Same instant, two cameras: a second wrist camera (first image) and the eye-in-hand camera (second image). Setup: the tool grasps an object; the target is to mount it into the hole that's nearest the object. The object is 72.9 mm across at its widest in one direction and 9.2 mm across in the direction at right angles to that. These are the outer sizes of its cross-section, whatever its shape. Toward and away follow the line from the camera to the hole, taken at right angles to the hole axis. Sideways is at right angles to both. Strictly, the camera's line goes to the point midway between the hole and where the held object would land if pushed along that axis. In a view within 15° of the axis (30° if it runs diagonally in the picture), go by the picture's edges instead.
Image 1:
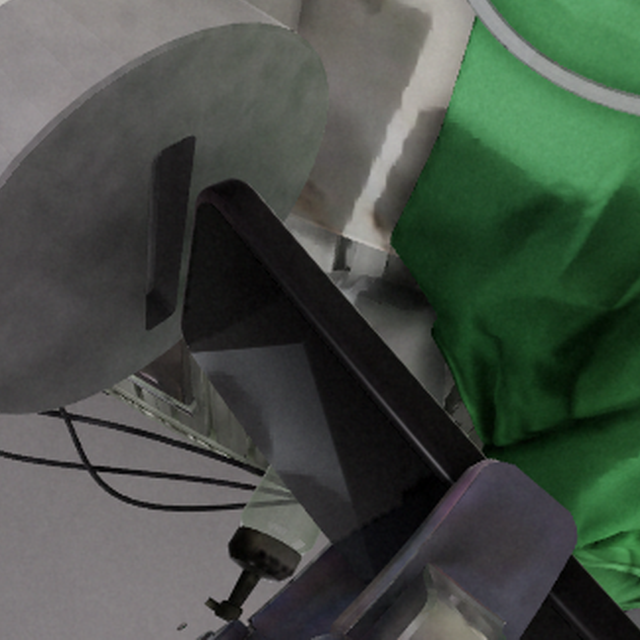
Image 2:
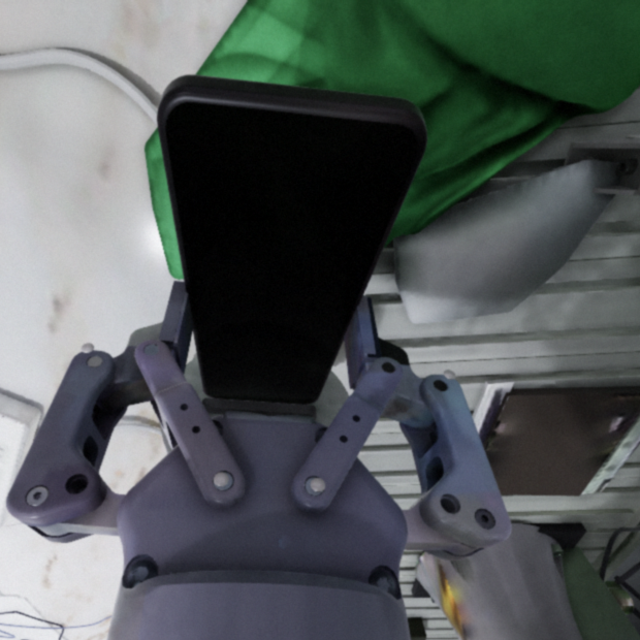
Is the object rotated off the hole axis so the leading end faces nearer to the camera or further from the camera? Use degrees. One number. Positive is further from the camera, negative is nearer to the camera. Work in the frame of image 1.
4

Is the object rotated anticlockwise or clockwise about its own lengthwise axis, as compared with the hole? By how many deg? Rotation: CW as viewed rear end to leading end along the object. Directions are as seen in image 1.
anticlockwise, 1 degree

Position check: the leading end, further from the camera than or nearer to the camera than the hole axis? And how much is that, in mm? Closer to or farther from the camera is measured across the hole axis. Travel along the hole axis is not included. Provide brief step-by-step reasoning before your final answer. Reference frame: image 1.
Image 1: leading end at [198, 262], hole at [165, 251]
Image 2: leading end at [260, 396], hole at [259, 409]
Let g be the gap along the axis, d the offset away from image 1's camera, and s the offset downward in image 1
s ≈ -3.9 mm
In image 1 it looks 7.9 mm out along the axis: 0.9 g + 0.43 d + 0.01 s = 7.9
In image 2 it looks 0.2 mm across the axis (right is positive): 0.88 d + 0.48 s = 0.2
Solving: g = 7.7 mm, d = 2.4 mm
=> further, 2.4 mm

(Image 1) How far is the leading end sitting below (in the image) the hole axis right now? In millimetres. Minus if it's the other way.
-3.9
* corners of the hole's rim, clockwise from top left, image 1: [151, 155], [197, 132], [175, 312], [145, 333]
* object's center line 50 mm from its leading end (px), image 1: [316, 420]
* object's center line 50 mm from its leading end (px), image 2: [265, 355]
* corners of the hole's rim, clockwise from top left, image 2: [202, 397], [316, 405], [316, 421], [200, 412]
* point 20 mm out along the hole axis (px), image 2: [260, 390]
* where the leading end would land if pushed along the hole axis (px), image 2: [260, 403]
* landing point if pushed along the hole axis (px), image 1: [178, 243]
